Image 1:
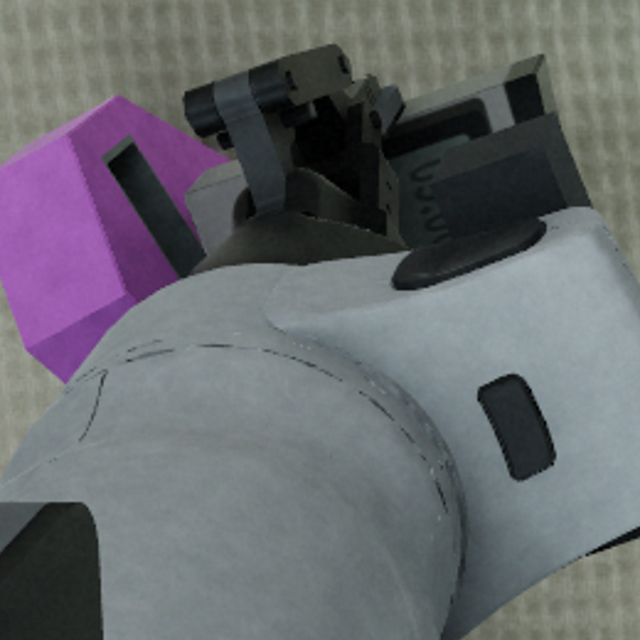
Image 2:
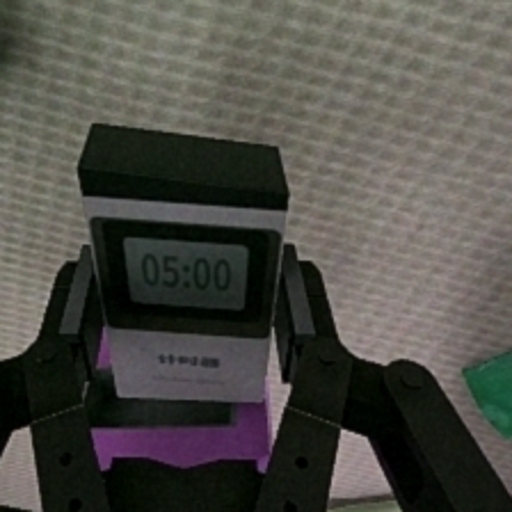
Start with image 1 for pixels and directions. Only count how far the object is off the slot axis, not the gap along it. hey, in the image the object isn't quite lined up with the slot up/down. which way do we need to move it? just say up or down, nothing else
up
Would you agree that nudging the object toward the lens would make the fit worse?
No
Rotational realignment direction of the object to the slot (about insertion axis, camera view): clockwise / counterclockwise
clockwise
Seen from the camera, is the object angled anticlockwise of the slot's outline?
Yes
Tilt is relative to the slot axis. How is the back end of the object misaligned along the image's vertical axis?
Tilted down
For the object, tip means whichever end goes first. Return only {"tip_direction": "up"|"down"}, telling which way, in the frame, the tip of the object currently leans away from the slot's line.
{"tip_direction": "up"}
